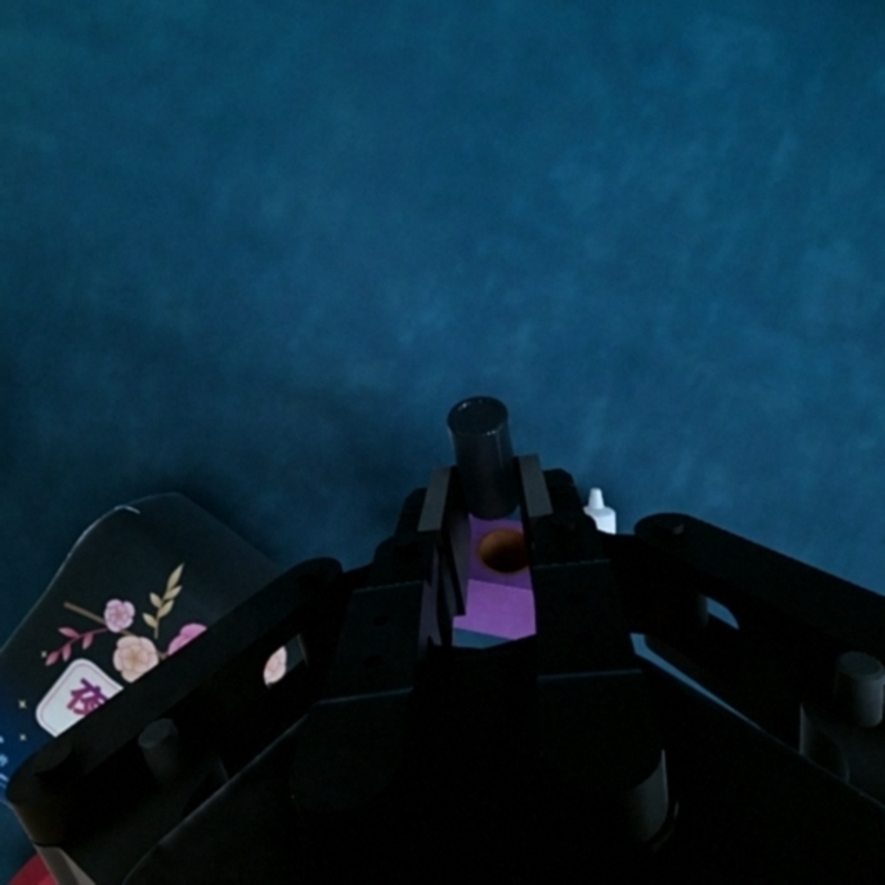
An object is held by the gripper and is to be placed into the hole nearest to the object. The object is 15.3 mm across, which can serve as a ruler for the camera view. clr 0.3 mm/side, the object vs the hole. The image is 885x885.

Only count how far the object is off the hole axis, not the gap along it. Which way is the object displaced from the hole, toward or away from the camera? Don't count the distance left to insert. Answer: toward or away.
away
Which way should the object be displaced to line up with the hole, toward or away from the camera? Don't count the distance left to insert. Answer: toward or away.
toward
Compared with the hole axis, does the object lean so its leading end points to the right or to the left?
Right
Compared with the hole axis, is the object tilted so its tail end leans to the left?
Yes
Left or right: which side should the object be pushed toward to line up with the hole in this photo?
right
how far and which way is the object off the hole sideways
4.1 mm left
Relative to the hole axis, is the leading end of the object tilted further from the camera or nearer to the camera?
Further
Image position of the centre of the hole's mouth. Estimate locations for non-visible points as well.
(506, 550)
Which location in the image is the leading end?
(492, 499)
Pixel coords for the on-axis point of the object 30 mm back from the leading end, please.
(477, 419)
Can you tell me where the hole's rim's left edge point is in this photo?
(479, 550)
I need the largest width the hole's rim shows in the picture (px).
55 px
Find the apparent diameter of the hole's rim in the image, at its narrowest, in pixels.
42 px
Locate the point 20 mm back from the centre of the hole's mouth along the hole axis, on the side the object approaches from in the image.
(507, 502)
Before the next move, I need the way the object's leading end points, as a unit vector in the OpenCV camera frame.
[0.17, 0.72, 0.67]
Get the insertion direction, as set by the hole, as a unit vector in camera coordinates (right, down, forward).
[0.06, 0.77, 0.64]
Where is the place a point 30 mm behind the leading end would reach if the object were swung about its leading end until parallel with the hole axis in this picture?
(491, 413)
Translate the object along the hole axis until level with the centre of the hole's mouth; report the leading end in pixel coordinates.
(492, 545)
